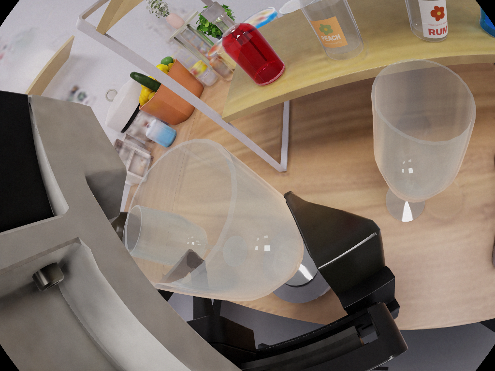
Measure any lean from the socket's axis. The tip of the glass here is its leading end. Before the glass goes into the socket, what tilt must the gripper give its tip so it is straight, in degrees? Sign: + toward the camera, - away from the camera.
+9°

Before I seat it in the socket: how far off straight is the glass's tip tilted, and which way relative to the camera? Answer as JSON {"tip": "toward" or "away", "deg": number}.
{"tip": "away", "deg": 9}

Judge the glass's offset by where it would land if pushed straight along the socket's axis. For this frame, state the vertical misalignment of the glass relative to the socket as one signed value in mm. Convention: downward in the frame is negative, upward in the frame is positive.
+3.1 mm

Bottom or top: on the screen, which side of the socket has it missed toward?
top

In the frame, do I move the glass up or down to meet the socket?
down

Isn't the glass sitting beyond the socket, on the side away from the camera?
No

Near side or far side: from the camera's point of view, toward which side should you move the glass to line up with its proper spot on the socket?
Far side

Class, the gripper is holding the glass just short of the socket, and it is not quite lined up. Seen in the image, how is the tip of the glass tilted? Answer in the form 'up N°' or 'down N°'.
down 4°
